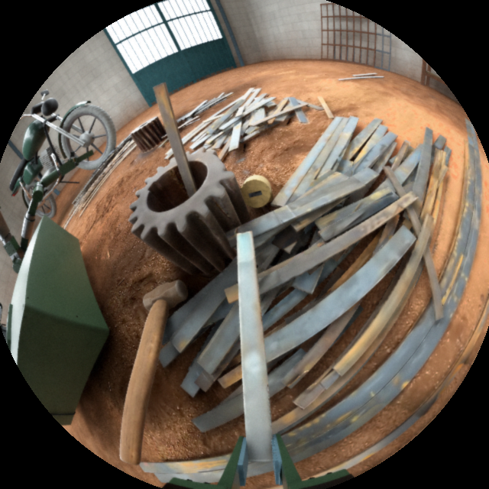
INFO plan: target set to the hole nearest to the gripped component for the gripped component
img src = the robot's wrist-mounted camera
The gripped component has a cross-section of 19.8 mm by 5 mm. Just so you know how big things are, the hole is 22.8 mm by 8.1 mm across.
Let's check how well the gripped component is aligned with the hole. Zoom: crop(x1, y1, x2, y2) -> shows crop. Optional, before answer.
crop(200, 180, 330, 310)
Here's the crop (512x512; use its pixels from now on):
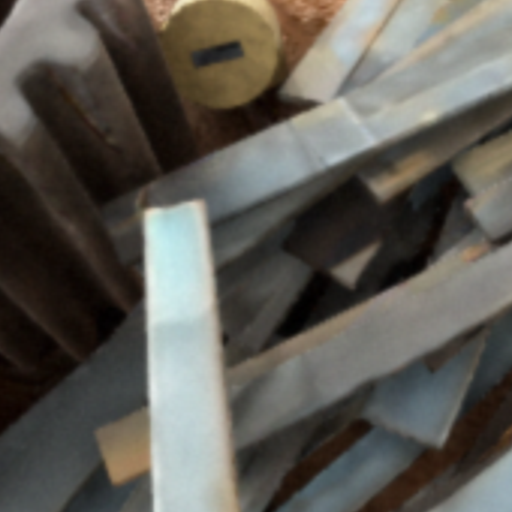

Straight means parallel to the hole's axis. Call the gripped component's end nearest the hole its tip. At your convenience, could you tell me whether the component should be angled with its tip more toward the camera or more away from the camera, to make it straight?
Away

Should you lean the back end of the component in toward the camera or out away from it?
toward

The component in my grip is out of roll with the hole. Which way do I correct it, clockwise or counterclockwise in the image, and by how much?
Counterclockwise, by 8°.

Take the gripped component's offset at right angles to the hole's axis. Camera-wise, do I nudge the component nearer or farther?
nearer
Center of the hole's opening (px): (217, 54)
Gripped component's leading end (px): (175, 210)
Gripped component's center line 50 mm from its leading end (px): (184, 340)
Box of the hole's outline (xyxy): [191, 40, 242, 67]
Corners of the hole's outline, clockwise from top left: (191, 52), (238, 40), (242, 56), (196, 67)
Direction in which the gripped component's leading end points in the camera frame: [-0.05, -0.74, 0.67]

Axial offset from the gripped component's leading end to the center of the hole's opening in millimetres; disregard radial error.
Hard to tell from this far: probably 115 to 149 mm. A closer look would help.
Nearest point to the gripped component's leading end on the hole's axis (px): (176, 195)
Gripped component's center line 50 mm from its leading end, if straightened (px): (145, 314)
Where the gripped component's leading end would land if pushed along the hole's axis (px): (216, 65)
